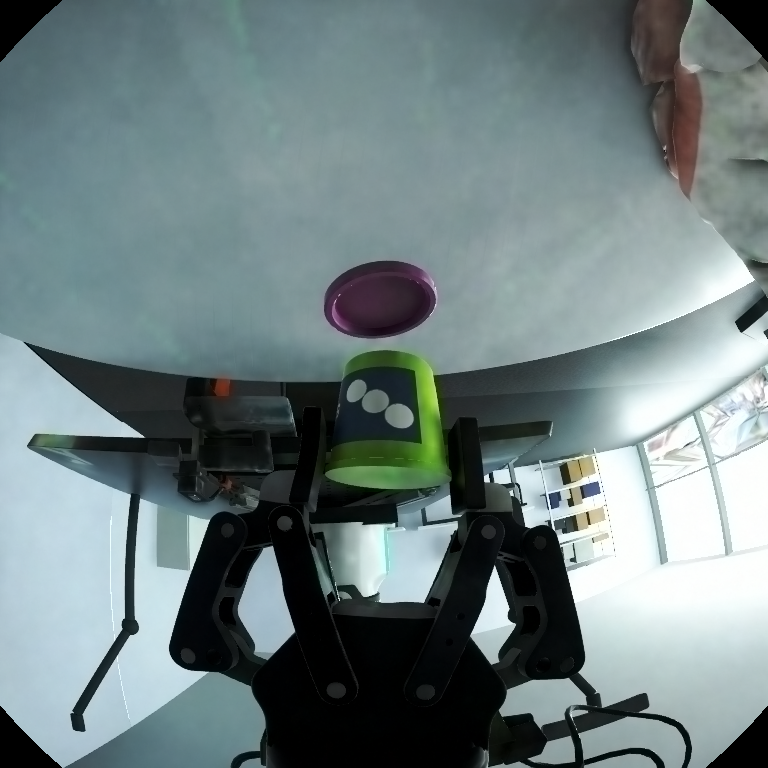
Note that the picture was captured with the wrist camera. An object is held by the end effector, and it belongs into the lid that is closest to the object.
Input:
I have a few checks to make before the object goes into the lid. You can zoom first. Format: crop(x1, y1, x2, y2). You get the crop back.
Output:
crop(250, 210, 540, 500)
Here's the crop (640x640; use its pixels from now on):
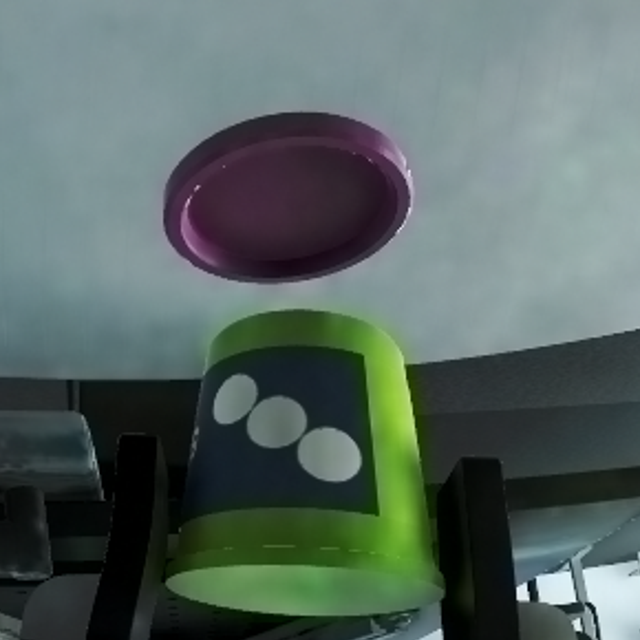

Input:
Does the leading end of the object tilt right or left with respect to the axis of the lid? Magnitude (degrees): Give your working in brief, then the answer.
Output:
Leading end at (305, 356)
30 mm back along its center line: (298, 504)
If it were straight, that would be at (323, 504)
The difference has a component of 24.5 px left
At about 5.62 px/mm, that's 24.5 / 5.62 = 4.4 mm
Its tail end leans asin(4.4 / 30) = 8° that way, so its leading end points right
Final answer: 8 deg right

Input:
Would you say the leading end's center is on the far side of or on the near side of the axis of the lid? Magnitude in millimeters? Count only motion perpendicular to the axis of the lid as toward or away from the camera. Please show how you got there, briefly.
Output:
Leading end at (305, 356), lid at (290, 219)
Gap along the axis ≈ 26.4 mm
Pushed straight in, it lands at (291, 247)
Its miss has a component of 27.9 px to the far side
Scale that way ≈ 2.93 px/mm
Offset = 27.9 / 2.93 = 9.5 mm
Final answer: 9.5 mm to the far side
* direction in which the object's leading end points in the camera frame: [0.04, -0.89, 0.45]
